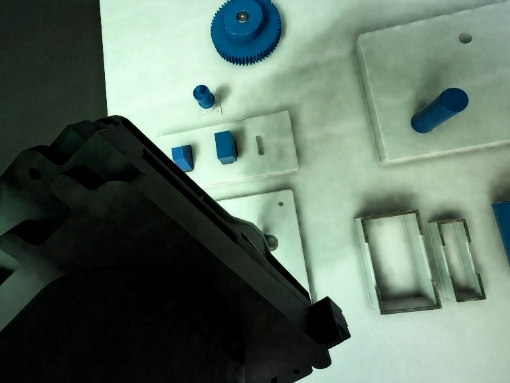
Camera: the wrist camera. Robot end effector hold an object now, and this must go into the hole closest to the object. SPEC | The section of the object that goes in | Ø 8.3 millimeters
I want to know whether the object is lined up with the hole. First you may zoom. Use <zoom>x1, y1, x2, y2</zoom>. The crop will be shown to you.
<zoom>220, 190, 320, 290</zoom>
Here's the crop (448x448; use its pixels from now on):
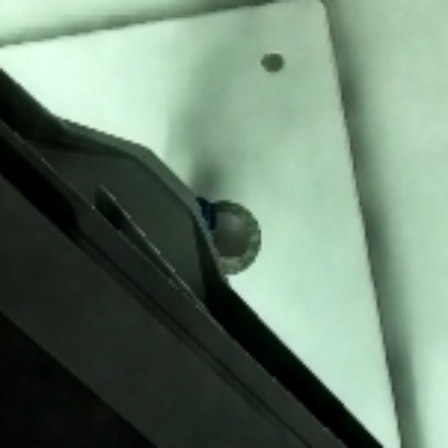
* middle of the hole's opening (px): [224, 238]
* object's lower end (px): [195, 220]
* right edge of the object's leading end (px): [217, 220]
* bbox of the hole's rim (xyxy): [199, 212, 249, 264]
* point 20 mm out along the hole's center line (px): [215, 249]
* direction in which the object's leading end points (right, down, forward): [0.44, 0.17, 0.88]
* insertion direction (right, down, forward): [0.13, 0.12, 0.98]
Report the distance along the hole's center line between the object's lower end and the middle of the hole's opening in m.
Can't tell exactly when looking along the axis: roughly 0.0000 to 0.0070 m. A side view would settle it.
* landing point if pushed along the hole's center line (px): [198, 218]
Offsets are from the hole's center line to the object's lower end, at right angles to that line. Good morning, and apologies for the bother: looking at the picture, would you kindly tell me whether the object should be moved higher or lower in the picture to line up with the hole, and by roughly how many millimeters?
Lower, by 3.4 mm
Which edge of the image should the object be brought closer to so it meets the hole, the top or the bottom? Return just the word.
bottom
